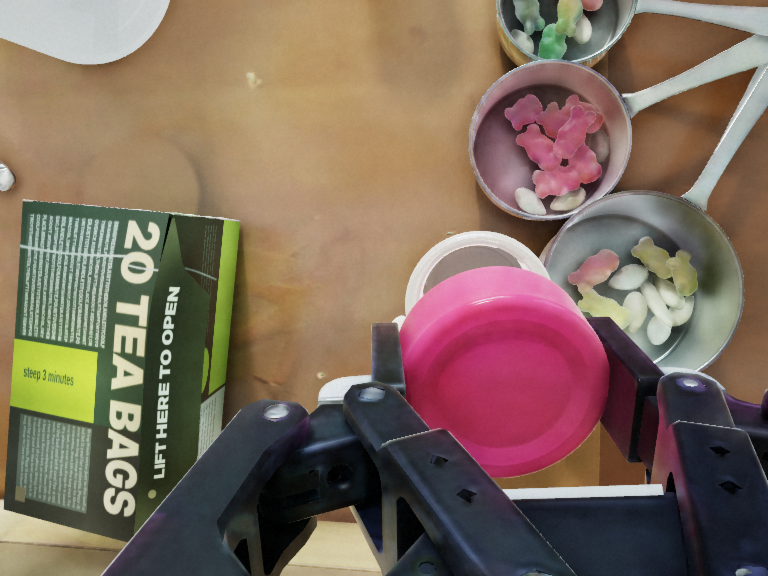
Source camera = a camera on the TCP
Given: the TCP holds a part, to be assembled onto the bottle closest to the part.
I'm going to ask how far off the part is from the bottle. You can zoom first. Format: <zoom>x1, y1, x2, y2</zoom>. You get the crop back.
<zoom>340, 150, 690, 500</zoom>
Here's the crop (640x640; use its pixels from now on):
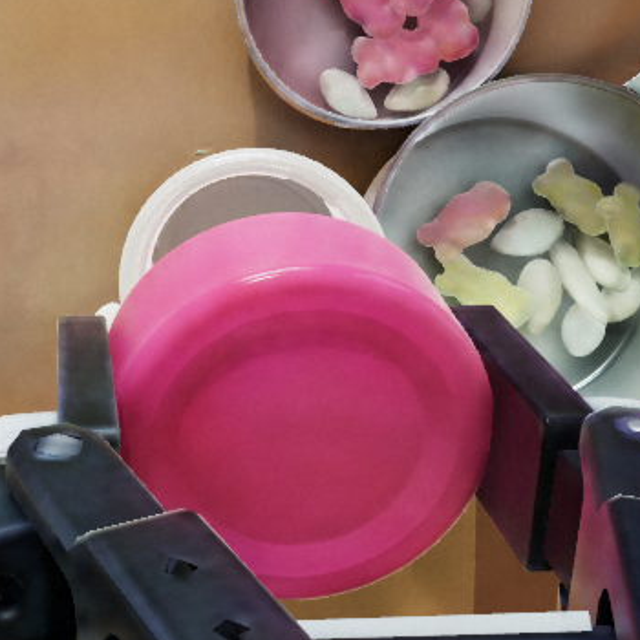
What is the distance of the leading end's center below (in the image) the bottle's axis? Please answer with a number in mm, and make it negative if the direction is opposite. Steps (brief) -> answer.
Leading end at (276, 377), bottle at (254, 285)
Gap along the axis ≈ 41.1 mm
Pushed straight on, it lands at (267, 343)
Its miss has a component of 57.8 px down in the image
Scale that way ≈ 5.36 px/mm
Offset = 57.8 / 5.36 = 10.8 mm
=> 10.8
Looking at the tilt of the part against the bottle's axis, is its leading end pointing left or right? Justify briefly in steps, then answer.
Leading end at (276, 377)
20 mm back along its center line: (302, 450)
If it were straight, that would be at (282, 401)
The difference has a component of 21.1 px right
At about 7.7 px/mm, that's 21.1 / 7.7 = 2.7 mm
Its back end leans asin(2.7 / 20) = 8° that way, so its leading end points left
=> Left
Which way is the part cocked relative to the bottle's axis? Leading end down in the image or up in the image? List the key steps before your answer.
Leading end at (276, 377)
20 mm back along its center line: (302, 450)
If it were straight, that would be at (282, 401)
The difference has a component of 50.1 px down in the image
At about 7.51 px/mm, that's 50.1 / 7.51 = 6.7 mm
Its back end leans asin(6.7 / 20) = 20° that way, so its leading end points up in the image
=> Up
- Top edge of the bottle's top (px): (255, 152)
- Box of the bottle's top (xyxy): [124, 155, 388, 414]
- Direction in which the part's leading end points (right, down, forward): [-0.01, -0.37, 0.93]
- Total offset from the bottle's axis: 11.1 mm
